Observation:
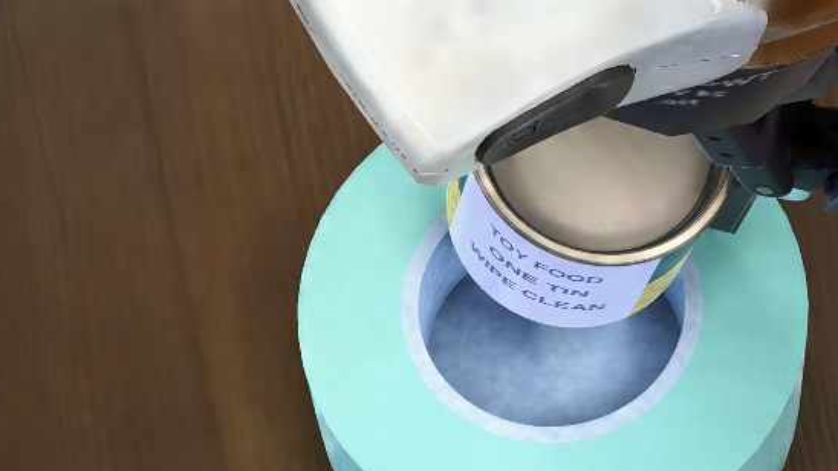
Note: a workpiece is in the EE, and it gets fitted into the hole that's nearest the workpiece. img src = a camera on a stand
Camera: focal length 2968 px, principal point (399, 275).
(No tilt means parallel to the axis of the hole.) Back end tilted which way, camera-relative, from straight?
Toward the camera.

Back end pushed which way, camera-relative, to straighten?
Away from the camera.

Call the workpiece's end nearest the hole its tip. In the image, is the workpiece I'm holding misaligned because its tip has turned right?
No

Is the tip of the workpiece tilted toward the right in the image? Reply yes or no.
no

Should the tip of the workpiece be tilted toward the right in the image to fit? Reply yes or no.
yes

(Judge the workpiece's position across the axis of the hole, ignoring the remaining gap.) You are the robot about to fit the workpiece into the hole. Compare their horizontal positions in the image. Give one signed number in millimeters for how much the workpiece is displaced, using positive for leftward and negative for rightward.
-6.4 mm

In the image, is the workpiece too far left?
No

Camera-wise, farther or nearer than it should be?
Farther
